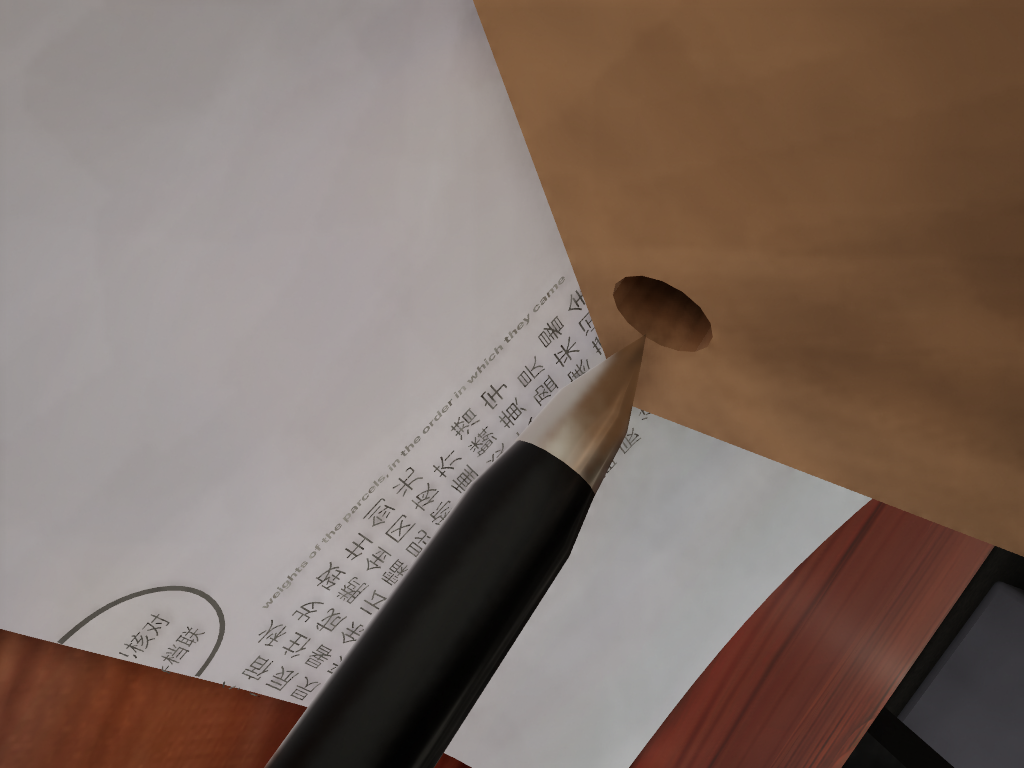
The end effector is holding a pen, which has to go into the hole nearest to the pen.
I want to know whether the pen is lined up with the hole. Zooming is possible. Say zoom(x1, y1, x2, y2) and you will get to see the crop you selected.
zoom(440, 220, 860, 640)
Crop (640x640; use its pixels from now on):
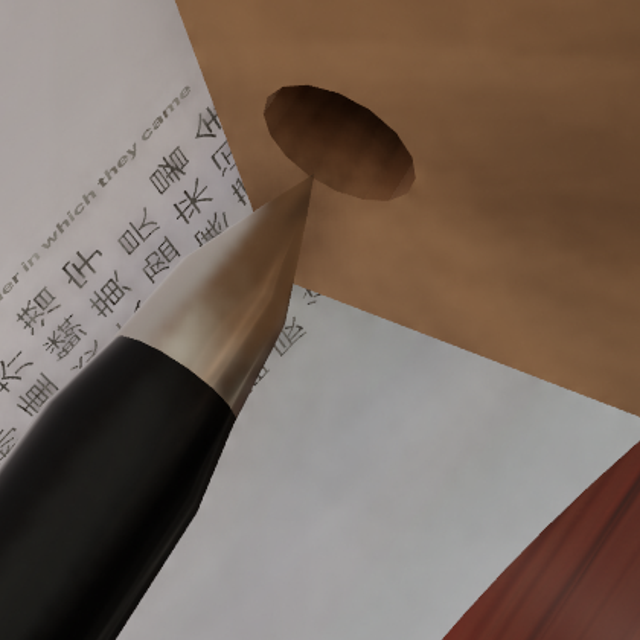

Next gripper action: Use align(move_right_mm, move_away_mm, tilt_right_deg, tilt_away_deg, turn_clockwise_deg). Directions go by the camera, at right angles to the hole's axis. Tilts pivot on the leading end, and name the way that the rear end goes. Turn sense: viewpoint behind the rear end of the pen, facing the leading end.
align(0.2, -0.4, 1, -2, 0)

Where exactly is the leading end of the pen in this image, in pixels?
(314, 173)

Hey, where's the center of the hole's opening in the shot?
(337, 145)

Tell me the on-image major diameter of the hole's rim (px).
168

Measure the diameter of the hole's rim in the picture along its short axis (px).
87

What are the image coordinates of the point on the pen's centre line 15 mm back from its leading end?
(173, 381)

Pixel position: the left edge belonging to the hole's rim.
(265, 100)

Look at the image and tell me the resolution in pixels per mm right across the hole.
17.2

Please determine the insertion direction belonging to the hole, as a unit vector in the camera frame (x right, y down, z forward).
[0.55, -0.76, 0.33]

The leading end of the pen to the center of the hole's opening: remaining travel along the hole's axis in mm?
2.2 mm

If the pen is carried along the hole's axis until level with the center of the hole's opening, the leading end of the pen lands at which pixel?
(332, 146)

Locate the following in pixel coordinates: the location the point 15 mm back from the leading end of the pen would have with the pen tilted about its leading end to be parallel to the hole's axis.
(176, 381)

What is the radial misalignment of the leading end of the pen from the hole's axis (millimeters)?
0.4
